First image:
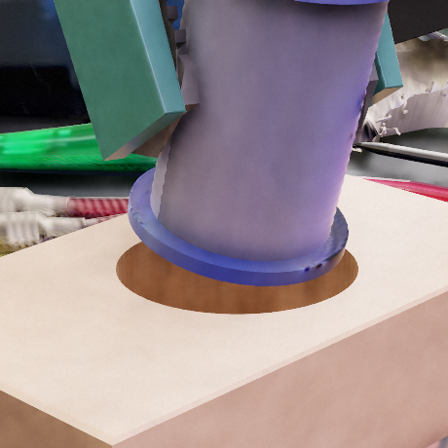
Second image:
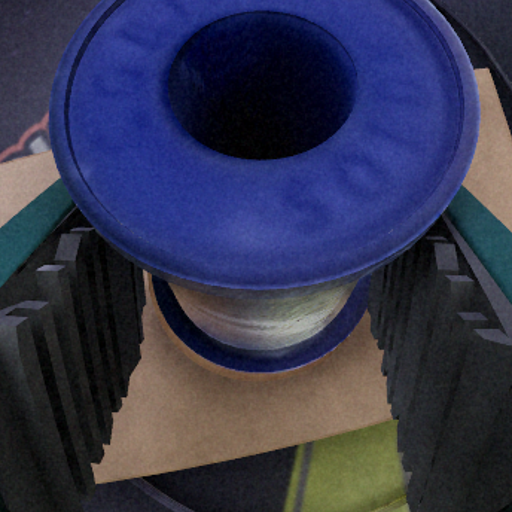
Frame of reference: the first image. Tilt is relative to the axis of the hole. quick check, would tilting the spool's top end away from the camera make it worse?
no

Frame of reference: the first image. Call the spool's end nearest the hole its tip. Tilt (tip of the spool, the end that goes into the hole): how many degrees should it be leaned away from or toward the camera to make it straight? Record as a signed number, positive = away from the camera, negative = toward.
-10.0°

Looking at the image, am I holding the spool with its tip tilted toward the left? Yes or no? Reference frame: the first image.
Yes

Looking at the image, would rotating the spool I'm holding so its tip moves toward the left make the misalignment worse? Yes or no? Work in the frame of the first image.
Yes
